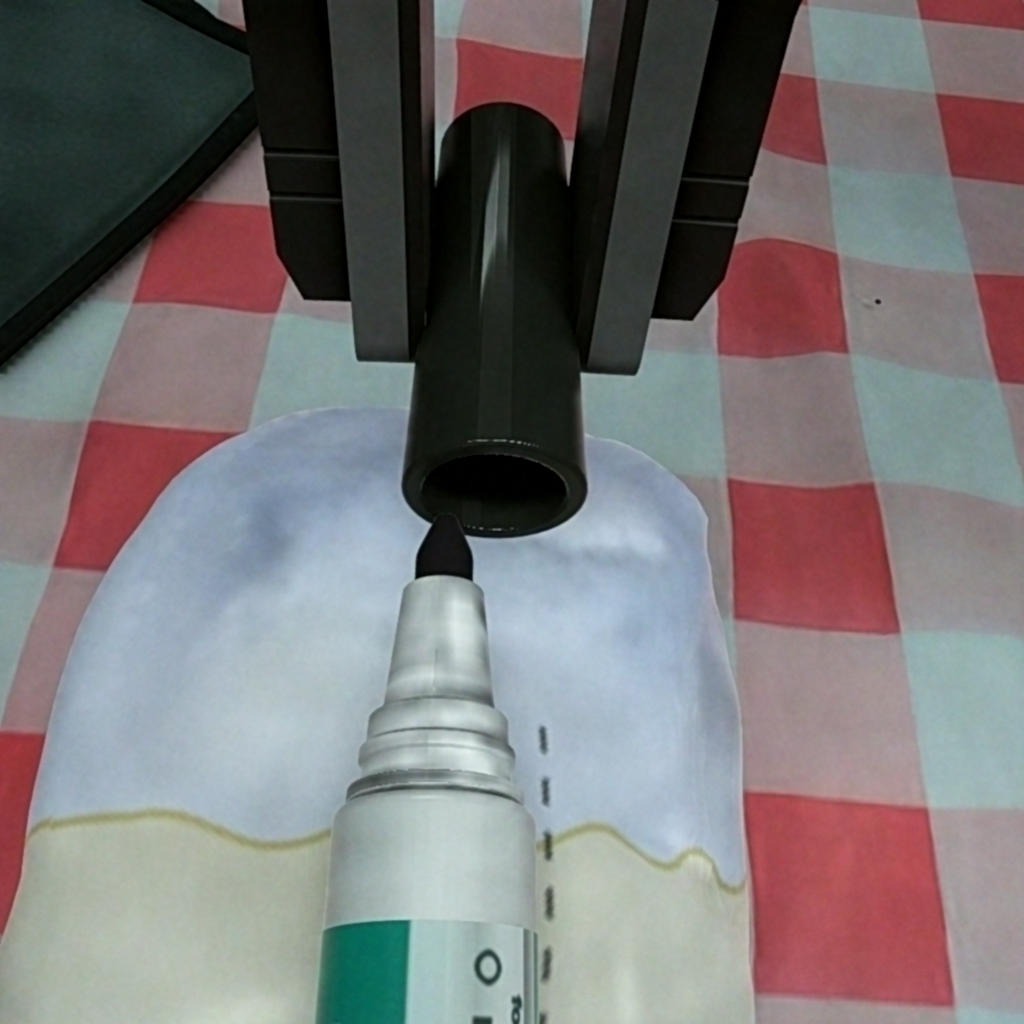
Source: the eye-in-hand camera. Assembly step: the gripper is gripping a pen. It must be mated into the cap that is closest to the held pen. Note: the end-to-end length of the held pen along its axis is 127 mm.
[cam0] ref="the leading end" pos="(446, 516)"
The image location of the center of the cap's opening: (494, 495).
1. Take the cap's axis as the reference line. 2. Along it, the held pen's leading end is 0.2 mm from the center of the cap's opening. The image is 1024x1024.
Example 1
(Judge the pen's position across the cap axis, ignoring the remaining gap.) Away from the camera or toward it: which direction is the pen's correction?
Toward the camera.

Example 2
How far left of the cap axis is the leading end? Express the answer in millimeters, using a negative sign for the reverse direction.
4.2

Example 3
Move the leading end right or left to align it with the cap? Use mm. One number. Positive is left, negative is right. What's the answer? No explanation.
-4.2

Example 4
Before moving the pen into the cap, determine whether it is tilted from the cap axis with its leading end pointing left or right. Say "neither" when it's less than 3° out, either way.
neither

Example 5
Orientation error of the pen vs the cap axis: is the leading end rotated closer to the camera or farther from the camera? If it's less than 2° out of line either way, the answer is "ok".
ok

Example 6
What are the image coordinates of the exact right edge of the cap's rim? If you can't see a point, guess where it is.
(567, 498)

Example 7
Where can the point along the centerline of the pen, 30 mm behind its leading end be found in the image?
(433, 859)

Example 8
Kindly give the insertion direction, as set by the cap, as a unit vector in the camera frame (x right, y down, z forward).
[0.01, -0.87, 0.50]

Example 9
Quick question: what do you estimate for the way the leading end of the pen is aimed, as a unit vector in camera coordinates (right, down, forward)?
[0.00, -0.87, 0.49]

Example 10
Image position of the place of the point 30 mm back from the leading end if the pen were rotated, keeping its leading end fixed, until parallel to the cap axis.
(429, 858)

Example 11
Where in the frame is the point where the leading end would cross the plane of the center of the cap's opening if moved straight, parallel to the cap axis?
(446, 514)
